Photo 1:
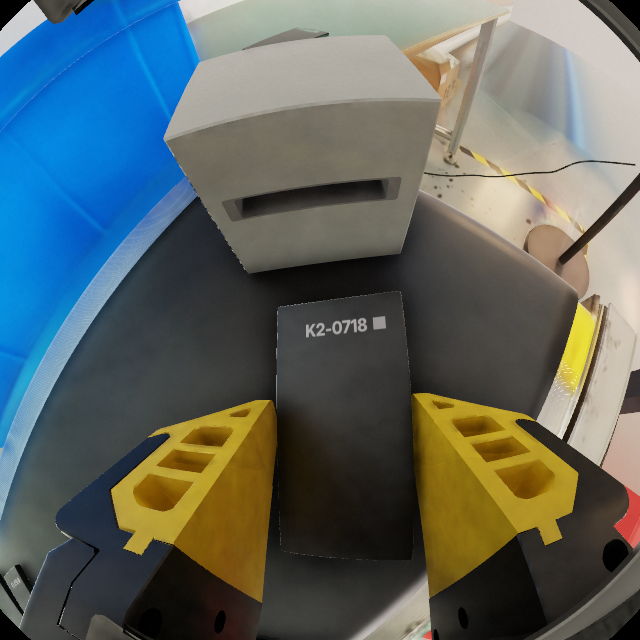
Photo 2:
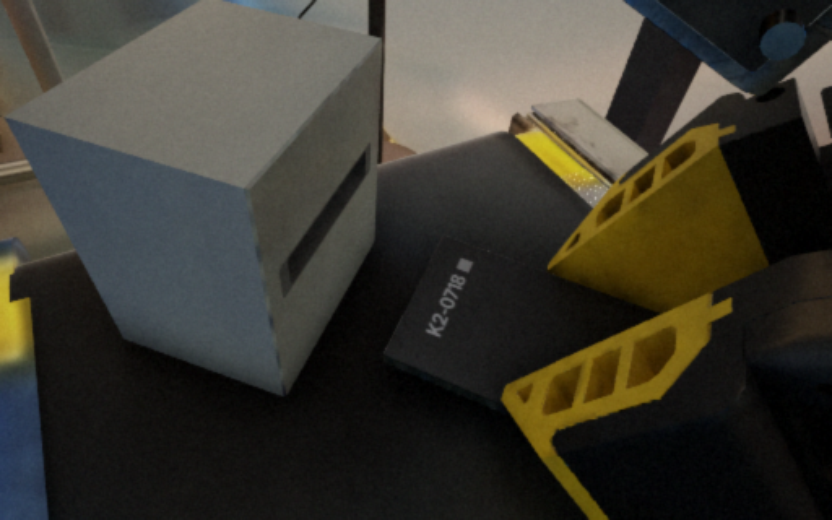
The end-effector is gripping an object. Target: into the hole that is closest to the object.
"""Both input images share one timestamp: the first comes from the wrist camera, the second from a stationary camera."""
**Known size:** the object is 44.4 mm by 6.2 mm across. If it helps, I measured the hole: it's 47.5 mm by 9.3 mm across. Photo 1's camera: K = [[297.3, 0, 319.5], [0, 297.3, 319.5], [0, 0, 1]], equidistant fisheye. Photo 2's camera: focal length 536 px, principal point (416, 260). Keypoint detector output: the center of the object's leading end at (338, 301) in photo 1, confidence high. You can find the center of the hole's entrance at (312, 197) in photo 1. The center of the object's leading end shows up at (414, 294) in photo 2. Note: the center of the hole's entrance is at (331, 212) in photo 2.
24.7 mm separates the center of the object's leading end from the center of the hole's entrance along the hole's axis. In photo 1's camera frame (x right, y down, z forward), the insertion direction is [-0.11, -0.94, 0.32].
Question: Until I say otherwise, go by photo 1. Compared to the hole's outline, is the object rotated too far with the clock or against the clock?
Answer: against
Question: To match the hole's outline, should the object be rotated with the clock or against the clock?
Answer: with
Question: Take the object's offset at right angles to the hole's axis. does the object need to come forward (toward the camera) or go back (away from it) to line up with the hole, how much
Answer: forward, 28 mm
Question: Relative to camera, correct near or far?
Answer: Near
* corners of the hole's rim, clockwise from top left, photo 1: (233, 200), (389, 179), (386, 198), (242, 218)
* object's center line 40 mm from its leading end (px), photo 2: (542, 345)
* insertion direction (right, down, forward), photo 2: [-0.94, -0.29, 0.16]
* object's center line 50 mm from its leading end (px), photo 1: (343, 448)
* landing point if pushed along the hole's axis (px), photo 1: (329, 243)
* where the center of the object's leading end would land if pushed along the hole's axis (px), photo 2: (339, 271)
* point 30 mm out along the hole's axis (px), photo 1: (323, 282)
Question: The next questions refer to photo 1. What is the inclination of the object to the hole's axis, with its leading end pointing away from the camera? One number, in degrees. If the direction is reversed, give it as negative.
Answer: 0
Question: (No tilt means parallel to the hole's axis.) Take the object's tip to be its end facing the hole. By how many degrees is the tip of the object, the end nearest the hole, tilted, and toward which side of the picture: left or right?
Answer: 5° to the right
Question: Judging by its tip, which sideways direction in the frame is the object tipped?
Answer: Right
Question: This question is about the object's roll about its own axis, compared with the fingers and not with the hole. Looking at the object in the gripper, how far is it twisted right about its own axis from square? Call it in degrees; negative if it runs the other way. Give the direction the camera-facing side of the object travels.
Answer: -13
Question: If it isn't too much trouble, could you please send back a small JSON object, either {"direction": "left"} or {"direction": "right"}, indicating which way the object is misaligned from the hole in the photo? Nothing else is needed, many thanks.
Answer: {"direction": "right"}
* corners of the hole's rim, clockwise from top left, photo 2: (365, 150), (365, 175), (290, 286), (287, 260)
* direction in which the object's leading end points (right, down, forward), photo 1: [-0.02, -0.95, 0.31]
